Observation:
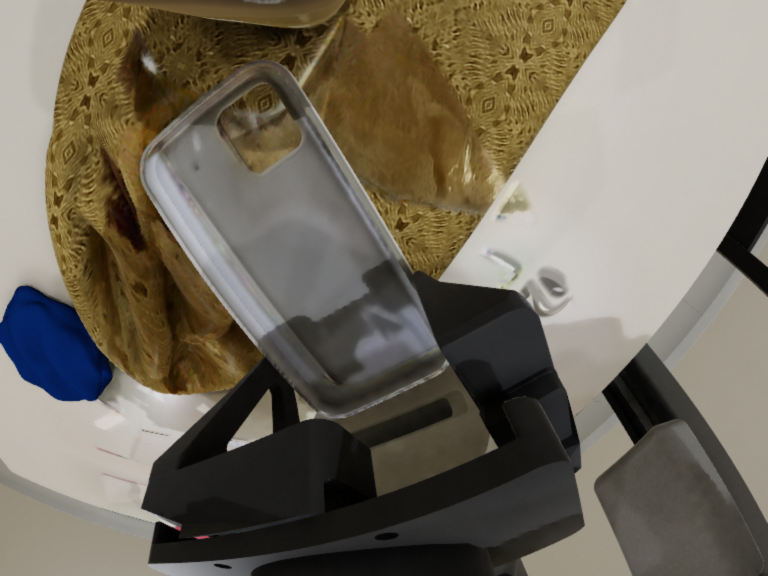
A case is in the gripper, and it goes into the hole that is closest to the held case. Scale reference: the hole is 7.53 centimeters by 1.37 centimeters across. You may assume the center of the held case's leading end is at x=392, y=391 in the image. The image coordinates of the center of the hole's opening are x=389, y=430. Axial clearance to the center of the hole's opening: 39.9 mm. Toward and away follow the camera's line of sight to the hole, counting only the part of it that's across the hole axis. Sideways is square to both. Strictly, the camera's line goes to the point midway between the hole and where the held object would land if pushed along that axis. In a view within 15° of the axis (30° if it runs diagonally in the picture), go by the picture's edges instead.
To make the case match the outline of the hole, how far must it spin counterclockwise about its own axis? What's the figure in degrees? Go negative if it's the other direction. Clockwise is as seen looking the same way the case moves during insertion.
-0.2
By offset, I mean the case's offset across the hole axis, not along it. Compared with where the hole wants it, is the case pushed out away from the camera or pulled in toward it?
Pulled in
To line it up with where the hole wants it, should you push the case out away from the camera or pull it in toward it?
Push out
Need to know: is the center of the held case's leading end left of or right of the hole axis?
right
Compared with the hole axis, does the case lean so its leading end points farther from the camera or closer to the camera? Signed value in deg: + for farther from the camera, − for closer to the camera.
-14.4
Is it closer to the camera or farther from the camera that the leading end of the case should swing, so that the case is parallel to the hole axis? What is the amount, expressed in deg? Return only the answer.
farther, 14.4°
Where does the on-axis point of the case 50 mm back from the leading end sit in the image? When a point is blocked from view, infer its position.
x=332, y=310
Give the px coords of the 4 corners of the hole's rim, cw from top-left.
x=331, y=440, x=447, y=396, x=453, y=415, x=333, y=460
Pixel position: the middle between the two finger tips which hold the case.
x=345, y=325
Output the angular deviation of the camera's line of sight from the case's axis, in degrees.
54.4°
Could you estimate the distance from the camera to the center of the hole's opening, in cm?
21.0 cm
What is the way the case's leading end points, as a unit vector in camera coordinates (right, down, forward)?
[0.50, 0.79, 0.36]
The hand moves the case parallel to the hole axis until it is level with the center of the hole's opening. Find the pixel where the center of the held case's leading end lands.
x=421, y=426
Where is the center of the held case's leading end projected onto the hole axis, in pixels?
x=355, y=396
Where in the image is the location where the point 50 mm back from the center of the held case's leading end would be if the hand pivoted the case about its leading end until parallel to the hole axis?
x=338, y=324
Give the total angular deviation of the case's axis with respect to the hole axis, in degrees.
14.6°
